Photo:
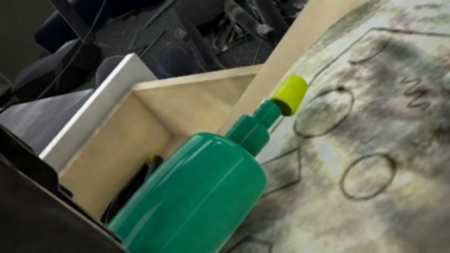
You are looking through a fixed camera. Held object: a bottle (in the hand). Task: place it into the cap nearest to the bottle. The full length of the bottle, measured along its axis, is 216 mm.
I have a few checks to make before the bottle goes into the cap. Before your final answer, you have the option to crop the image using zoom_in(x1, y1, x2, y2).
zoom_in(220, 60, 320, 160)
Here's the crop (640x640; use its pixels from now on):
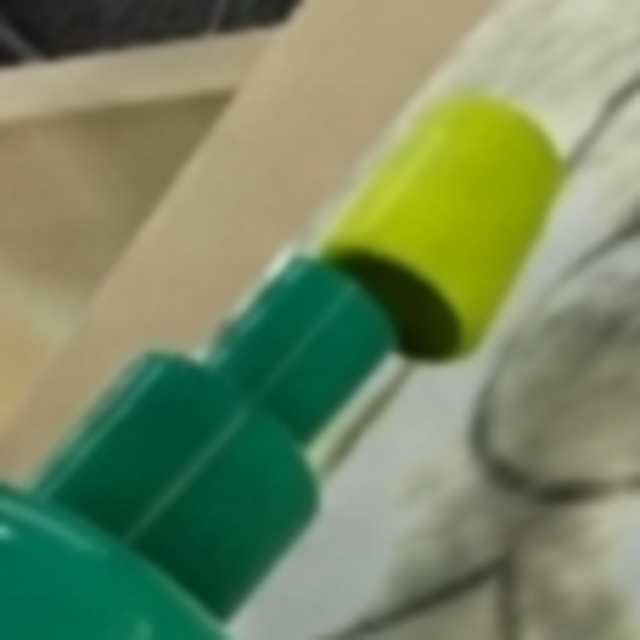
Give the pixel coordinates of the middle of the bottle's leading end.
[342, 303]
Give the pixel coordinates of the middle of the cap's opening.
[393, 307]
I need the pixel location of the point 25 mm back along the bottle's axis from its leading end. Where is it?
[88, 597]
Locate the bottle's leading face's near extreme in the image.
[354, 281]
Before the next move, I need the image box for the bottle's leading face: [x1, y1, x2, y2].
[289, 255, 396, 352]
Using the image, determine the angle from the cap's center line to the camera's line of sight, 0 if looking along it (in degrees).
59.2°
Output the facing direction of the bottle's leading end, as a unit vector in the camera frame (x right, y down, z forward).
[0.64, -0.72, 0.27]
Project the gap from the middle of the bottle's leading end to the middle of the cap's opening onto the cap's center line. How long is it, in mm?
2.2 mm
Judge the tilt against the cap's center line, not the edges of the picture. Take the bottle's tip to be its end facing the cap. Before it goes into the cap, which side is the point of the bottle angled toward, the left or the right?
It's angled toward the right.
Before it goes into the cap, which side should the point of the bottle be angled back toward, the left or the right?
It should be angled back toward the left.
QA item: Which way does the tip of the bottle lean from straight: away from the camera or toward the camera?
The tip leans 9.8° toward the camera.
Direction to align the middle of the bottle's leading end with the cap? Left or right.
Right
